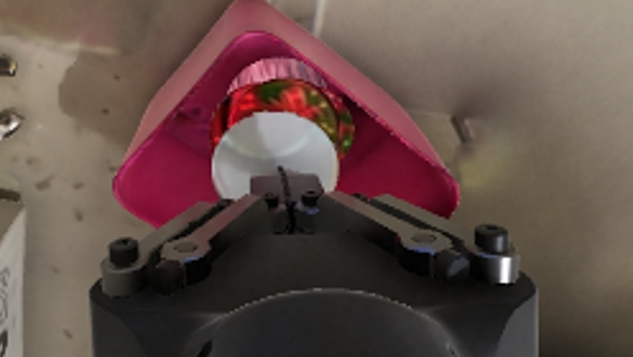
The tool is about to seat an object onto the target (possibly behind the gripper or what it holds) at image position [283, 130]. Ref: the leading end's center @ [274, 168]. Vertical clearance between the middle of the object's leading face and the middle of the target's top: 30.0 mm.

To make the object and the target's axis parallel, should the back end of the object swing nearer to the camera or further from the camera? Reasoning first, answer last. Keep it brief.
Leading end at [274, 168]
10 mm back along its center line: [276, 180]
If it were straight, that would be at [276, 183]
The difference has a component of 2.8 px nearer to the camera
At about 2.04 px/mm, that's 2.8 / 2.04 = 1.4 mm
Its back end leans asin(1.4 / 10) = 8° that way, so its leading end points further from the camera
=> further
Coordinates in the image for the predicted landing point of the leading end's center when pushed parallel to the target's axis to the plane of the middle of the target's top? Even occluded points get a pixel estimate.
[269, 130]
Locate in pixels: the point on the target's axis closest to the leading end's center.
[291, 168]
